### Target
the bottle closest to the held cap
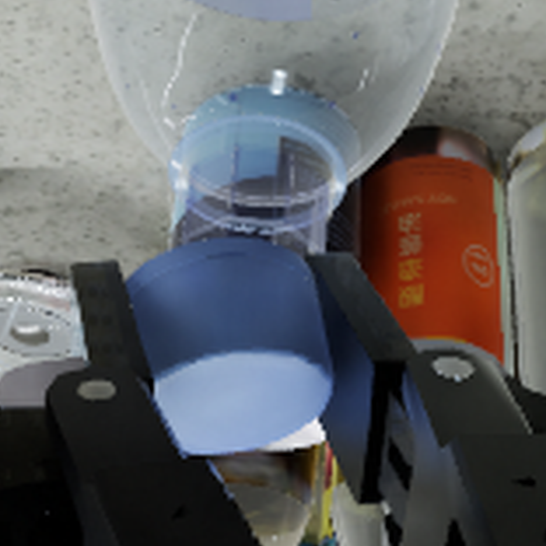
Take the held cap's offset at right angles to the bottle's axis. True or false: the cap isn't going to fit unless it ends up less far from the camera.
False
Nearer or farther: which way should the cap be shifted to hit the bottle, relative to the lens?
Farther
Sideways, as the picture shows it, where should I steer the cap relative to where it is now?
Further right
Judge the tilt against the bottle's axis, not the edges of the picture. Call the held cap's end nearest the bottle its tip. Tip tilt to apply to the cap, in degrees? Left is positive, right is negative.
-13°
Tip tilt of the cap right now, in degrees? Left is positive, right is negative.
+13°
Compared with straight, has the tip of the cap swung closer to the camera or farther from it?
farther
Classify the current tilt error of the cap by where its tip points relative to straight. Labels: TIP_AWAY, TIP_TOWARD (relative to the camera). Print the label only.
TIP_AWAY
